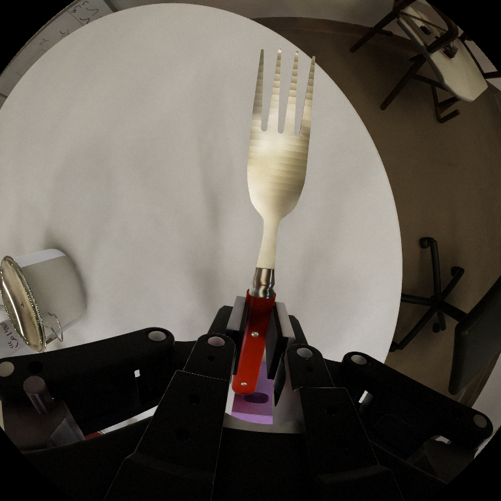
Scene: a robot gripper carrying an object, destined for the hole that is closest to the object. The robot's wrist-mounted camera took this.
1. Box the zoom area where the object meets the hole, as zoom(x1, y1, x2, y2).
zoom(180, 320, 300, 440)
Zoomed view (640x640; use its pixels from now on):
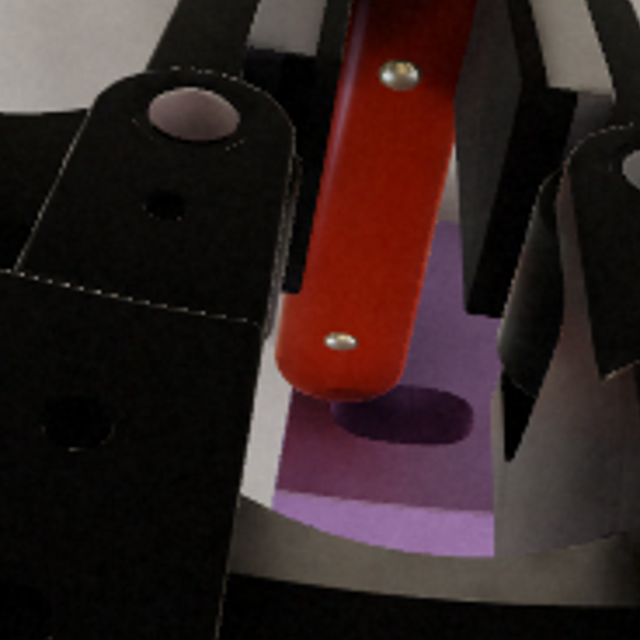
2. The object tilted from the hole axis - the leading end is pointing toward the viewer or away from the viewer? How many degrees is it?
11° away
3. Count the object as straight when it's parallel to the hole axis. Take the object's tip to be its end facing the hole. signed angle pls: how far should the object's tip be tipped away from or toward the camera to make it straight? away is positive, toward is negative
-11°
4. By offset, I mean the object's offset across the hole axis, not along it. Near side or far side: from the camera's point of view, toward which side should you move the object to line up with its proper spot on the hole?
Near side
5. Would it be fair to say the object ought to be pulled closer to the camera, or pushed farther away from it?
pulled
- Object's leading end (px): (334, 388)
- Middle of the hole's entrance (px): (403, 413)
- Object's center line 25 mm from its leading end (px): (350, 290)
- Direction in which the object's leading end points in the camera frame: [-0.10, 0.93, 0.35]
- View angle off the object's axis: 31°
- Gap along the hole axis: 0.5 mm
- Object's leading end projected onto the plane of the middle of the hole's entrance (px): (334, 390)
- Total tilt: 11°
